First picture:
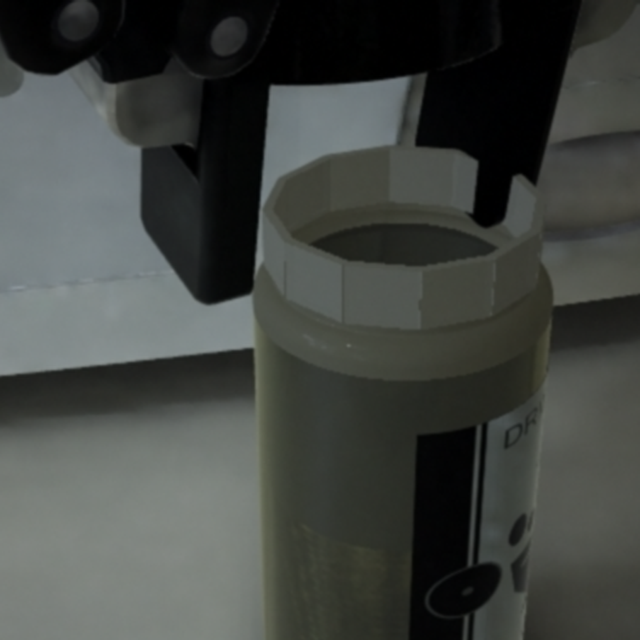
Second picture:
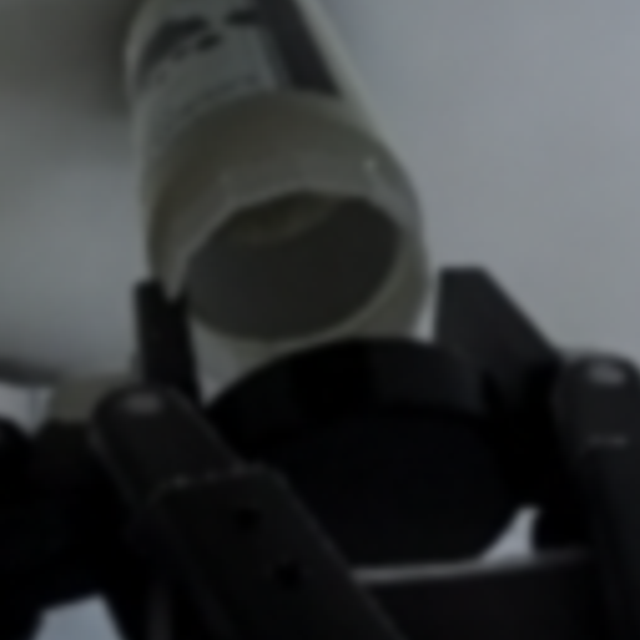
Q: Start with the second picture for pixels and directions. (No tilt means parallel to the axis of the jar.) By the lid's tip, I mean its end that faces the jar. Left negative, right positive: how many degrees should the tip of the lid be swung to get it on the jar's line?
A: -2°
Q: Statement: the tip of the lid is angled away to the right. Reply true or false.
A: true
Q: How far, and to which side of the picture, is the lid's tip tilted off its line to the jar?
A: 2° to the right
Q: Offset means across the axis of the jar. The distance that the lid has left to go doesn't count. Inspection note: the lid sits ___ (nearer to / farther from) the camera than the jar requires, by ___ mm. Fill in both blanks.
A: Farther from, 11.4 mm
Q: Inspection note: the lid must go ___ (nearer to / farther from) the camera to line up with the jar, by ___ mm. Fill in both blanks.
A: Nearer to, 11.4 mm
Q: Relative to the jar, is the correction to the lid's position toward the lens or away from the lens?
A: Toward the lens
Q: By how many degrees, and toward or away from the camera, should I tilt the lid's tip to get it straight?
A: 7 degrees, away from the camera.
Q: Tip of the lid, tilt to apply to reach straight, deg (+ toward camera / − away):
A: -7°
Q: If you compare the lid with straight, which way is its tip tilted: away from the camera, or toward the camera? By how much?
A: Toward the camera, 7 degrees
